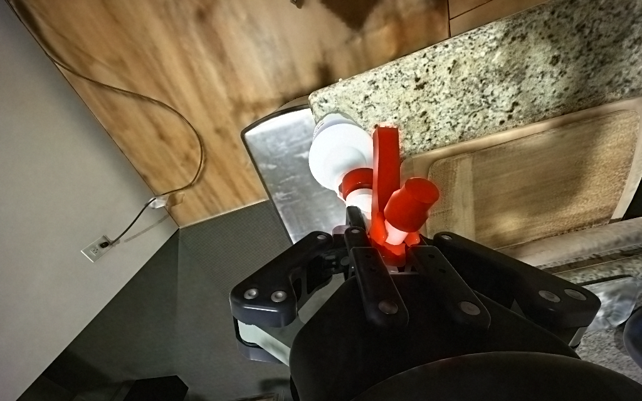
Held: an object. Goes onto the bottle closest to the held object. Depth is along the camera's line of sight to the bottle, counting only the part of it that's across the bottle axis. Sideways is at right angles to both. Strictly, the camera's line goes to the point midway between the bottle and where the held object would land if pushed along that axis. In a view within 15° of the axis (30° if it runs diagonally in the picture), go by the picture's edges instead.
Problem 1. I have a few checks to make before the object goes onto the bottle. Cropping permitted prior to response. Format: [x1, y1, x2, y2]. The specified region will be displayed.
[290, 110, 440, 260]
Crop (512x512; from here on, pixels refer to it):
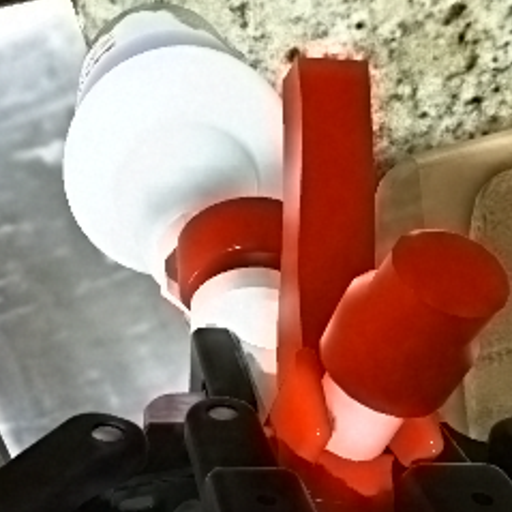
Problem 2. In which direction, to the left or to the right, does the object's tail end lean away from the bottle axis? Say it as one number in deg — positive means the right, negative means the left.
-10
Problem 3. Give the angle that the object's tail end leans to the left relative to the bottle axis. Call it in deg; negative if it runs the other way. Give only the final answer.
10
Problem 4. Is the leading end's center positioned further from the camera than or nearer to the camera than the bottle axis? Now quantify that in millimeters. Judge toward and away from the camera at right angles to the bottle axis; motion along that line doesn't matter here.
Nearer, 9.8 mm
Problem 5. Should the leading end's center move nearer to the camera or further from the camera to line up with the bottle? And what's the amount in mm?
Further, 9.8 mm
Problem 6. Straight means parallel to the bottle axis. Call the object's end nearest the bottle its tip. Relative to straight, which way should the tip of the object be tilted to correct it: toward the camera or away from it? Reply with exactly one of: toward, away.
away
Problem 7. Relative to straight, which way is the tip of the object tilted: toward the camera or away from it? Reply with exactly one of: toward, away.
toward
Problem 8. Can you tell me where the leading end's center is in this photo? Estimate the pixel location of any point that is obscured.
(244, 245)
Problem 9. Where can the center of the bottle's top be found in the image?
(208, 271)
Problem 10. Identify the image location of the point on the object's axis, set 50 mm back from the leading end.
(267, 428)
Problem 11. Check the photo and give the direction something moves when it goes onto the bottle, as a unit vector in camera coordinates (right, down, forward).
[0.00, -0.46, 0.89]
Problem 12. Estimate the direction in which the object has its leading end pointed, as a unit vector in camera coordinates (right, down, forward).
[0.02, -0.79, 0.61]
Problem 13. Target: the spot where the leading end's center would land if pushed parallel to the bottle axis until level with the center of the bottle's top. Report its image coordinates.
(237, 226)
